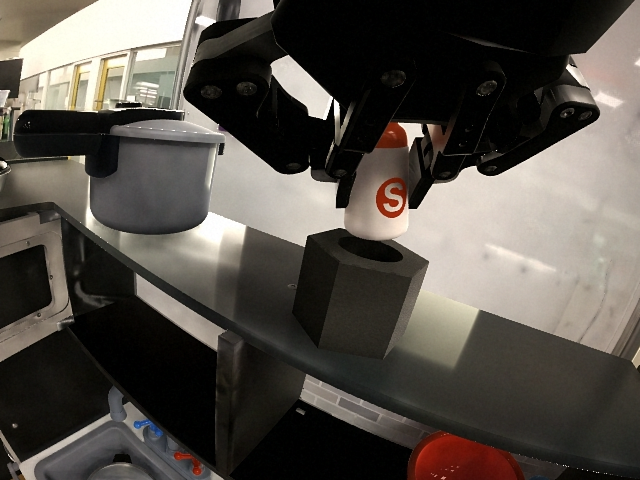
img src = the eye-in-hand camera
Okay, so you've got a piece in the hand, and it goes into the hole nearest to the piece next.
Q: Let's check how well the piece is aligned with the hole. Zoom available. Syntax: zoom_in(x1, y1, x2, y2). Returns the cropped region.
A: zoom_in(290, 100, 500, 310)
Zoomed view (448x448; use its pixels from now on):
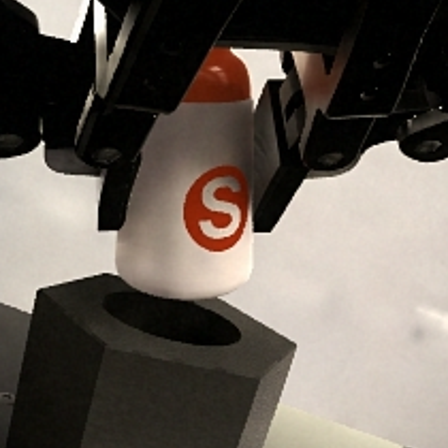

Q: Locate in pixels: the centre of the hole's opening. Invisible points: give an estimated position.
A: (171, 316)

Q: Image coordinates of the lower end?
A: (182, 275)

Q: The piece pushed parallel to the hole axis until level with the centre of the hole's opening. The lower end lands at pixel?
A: (173, 310)

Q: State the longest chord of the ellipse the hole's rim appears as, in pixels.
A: 144 px

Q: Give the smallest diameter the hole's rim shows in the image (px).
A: 42 px

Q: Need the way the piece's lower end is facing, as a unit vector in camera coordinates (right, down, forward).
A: [0.03, 0.90, 0.43]

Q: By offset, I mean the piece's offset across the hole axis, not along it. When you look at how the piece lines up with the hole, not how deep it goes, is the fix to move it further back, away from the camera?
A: No

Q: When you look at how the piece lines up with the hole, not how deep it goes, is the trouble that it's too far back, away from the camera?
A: Yes

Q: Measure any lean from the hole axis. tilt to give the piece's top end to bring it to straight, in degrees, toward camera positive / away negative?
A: -11°

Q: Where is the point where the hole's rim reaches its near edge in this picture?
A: (165, 338)

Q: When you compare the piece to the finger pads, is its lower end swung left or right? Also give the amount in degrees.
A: right, 1°

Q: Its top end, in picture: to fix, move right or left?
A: right

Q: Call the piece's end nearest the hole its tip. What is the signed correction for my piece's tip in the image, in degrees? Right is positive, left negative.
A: -11°

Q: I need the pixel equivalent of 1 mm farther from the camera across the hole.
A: 1.1

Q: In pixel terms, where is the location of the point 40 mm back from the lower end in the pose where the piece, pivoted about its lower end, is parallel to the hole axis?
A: (220, 120)
